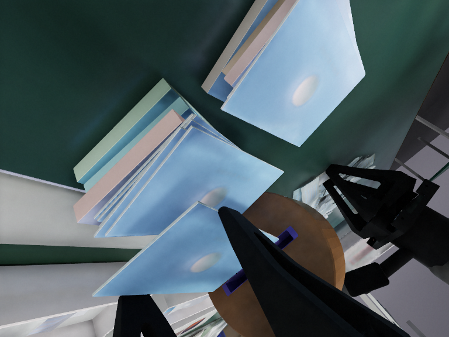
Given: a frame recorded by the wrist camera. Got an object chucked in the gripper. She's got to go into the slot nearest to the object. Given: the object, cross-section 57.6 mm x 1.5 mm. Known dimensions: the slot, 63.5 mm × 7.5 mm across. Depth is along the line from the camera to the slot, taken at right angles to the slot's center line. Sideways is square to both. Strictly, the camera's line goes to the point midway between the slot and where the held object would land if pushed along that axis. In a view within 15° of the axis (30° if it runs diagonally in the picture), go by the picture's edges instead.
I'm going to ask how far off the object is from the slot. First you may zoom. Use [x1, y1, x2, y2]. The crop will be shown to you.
[80, 87, 330, 337]
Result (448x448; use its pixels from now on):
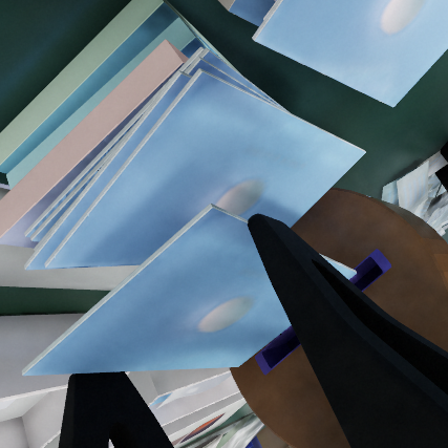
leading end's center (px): [295, 319]
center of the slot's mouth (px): [318, 314]
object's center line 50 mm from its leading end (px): [214, 308]

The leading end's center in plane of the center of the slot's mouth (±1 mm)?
no
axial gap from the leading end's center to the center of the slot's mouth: 18.4 mm
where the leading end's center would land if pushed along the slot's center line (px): [317, 313]

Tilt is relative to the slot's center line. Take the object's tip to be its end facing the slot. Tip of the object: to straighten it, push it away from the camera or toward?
Toward

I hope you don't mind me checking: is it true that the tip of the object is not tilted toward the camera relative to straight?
Yes

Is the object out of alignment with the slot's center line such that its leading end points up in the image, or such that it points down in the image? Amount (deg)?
down, 9.5°

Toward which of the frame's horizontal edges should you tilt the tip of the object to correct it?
Toward the top edge

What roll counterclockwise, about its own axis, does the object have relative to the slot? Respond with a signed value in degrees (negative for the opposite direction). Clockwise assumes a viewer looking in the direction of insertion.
-0.8

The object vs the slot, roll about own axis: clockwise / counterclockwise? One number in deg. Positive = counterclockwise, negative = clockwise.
-0.8
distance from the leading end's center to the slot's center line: 0.7 mm
